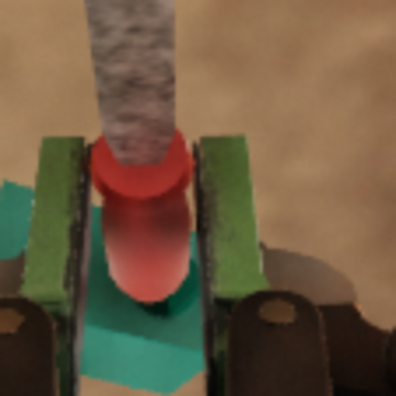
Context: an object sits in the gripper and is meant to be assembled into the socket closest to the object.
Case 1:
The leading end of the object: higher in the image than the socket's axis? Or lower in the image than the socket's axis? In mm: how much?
1 mm lower
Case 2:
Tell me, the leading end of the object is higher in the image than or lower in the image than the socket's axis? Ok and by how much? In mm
1 mm lower
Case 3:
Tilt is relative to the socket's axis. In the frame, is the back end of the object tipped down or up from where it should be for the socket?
down
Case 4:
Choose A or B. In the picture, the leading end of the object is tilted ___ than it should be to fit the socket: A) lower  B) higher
B
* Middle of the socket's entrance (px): [162, 279]
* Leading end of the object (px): [149, 274]
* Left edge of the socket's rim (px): [122, 275]
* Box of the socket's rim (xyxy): [123, 242, 201, 316]
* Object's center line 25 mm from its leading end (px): [146, 235]
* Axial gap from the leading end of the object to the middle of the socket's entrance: 4 mm
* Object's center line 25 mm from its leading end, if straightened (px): [183, 231]
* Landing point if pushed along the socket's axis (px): [144, 281]
